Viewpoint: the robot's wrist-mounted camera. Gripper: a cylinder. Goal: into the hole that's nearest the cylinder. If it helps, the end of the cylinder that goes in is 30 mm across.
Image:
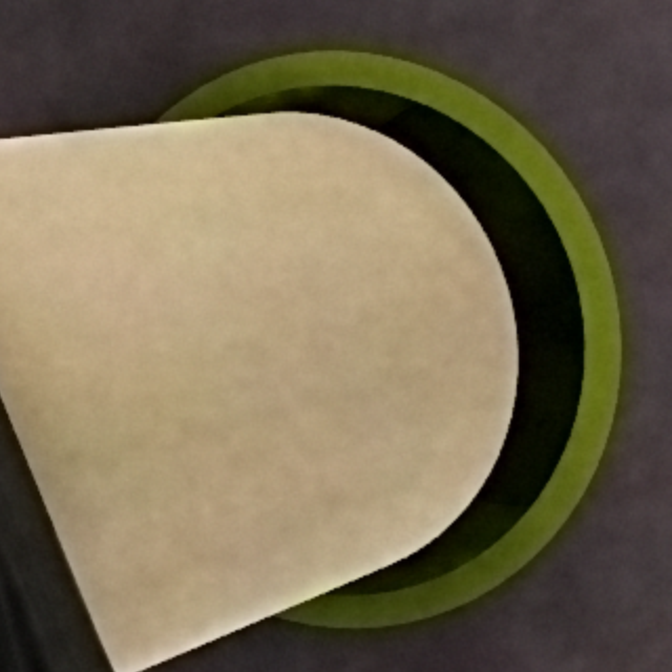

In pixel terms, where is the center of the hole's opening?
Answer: (324, 343)
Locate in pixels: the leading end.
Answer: (297, 346)
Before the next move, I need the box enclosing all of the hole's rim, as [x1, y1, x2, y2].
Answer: [97, 87, 583, 595]
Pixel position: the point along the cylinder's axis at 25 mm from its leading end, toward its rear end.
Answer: (87, 401)
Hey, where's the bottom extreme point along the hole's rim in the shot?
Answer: (393, 591)
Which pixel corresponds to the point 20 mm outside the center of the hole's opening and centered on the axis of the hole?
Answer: (199, 376)
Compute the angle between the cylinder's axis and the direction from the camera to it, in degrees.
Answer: 28°
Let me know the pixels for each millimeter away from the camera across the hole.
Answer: 14.7
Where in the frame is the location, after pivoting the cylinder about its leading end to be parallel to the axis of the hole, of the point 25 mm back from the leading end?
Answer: (128, 390)
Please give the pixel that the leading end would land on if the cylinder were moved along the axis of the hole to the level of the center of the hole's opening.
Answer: (321, 339)
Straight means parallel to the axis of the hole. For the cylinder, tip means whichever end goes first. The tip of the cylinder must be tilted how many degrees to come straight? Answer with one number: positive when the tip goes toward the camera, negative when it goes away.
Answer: -6°
